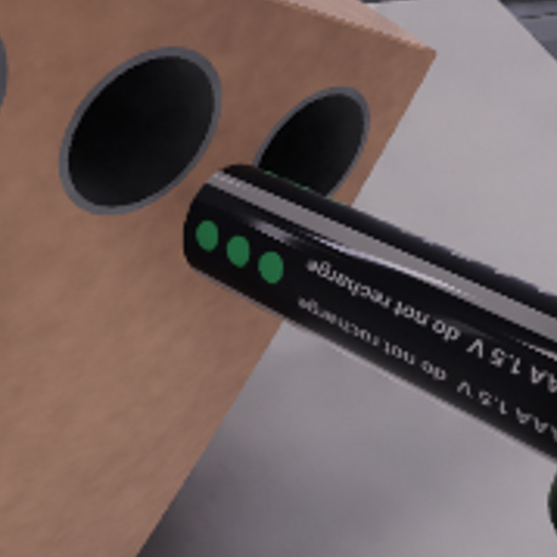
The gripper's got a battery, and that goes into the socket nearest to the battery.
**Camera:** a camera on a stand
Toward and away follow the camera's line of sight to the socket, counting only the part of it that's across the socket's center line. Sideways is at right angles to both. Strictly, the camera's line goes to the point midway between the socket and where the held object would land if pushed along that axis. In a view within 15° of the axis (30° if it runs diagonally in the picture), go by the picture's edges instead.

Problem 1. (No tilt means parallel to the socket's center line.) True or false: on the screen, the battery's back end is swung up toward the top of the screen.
True

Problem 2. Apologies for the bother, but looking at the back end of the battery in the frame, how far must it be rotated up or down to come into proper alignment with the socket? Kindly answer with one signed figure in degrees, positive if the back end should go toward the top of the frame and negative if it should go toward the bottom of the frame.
-13.5°
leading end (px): (223, 219)
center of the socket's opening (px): (143, 134)
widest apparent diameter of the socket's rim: 175 px
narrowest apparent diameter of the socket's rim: 114 px
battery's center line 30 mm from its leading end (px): (526, 363)

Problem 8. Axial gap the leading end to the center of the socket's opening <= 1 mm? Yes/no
no
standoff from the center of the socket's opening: 12.8 mm
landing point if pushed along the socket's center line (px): (139, 140)
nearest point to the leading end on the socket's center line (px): (227, 212)
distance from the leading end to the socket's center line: 0.7 mm
